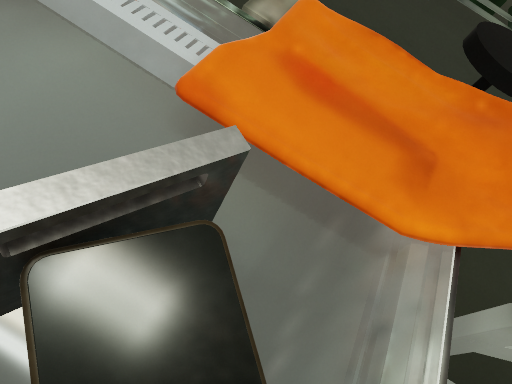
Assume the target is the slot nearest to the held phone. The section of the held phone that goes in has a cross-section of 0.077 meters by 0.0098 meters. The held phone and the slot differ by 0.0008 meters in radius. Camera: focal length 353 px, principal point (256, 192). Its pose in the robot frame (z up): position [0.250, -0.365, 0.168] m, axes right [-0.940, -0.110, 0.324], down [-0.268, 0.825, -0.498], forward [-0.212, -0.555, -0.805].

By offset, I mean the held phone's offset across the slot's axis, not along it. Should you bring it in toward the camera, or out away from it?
In toward the camera
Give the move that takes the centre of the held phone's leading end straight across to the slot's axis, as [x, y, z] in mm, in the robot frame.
[1.3, 1.1, 11.4]
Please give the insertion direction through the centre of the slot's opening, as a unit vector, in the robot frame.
[0.65, -0.76, 0.00]
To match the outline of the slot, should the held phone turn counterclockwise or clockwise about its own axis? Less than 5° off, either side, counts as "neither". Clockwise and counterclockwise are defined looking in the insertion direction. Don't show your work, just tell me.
neither
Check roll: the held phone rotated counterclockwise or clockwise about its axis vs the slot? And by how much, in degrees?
1.8° counterclockwise
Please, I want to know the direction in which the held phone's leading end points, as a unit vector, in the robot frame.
[0.46, -0.87, 0.15]
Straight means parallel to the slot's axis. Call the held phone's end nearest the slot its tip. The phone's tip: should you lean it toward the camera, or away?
away
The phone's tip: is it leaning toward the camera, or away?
toward
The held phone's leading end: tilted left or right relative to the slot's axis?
Right
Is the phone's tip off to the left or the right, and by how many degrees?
The right, 13.8°
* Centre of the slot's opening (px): (119, 210)
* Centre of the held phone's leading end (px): (129, 235)
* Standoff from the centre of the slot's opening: 6.9 mm
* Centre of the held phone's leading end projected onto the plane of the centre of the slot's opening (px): (122, 221)
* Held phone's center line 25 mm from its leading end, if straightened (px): (157, 289)
